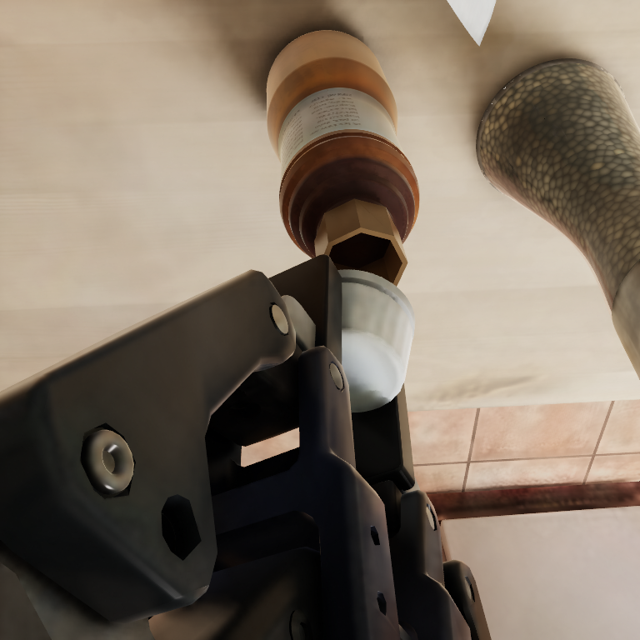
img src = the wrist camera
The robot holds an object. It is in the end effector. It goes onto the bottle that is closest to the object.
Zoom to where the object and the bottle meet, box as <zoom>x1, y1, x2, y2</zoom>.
<zoom>240, 170, 470, 400</zoom>
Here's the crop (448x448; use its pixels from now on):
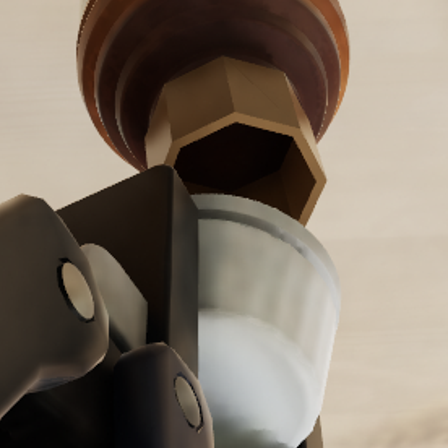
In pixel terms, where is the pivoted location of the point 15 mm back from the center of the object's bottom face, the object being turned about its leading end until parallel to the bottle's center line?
[233, 366]
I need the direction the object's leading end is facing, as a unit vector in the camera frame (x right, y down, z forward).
[0.17, -0.65, 0.74]
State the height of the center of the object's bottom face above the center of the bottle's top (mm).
22.4 mm
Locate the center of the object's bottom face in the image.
[220, 288]
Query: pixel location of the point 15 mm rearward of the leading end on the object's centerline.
[203, 370]
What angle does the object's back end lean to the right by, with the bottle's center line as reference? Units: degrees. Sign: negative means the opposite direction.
-13.8
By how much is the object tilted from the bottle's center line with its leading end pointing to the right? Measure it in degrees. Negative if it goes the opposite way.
13.8
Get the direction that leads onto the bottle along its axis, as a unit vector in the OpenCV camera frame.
[-0.06, -0.61, 0.79]
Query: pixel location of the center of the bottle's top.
[238, 189]
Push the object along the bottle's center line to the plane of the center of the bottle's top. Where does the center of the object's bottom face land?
[205, 191]
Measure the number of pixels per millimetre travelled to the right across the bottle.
7.2
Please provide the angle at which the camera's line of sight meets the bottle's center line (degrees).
33.7°
